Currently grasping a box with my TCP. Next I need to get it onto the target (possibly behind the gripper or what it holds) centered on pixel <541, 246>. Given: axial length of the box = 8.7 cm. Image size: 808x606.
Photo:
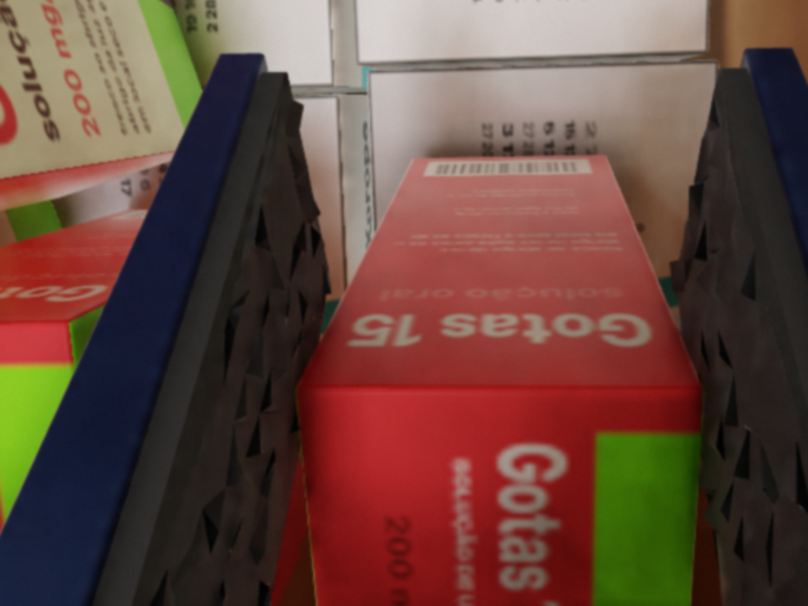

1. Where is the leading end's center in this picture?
[509, 265]
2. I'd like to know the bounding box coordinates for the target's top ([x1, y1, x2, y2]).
[365, 57, 720, 417]
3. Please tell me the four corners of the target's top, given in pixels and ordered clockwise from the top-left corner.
[365, 68], [720, 57], [710, 417], [379, 417]
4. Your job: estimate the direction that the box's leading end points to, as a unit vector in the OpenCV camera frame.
[0.08, -0.33, 0.94]
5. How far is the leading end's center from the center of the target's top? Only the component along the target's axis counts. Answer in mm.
Unclear when looking along the axis: about 0 to 12 mm. A side view would settle it.
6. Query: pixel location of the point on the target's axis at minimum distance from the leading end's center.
[541, 251]
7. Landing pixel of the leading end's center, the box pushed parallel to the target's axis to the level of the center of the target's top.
[509, 260]
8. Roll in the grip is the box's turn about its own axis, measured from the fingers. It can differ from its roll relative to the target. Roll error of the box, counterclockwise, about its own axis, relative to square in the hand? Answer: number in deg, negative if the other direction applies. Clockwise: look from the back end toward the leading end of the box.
1
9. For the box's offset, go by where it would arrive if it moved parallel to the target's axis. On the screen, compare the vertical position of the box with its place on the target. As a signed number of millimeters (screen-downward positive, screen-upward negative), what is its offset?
+2.5 mm
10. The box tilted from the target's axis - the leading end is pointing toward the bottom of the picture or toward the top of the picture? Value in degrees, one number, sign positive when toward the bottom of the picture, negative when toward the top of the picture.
-9
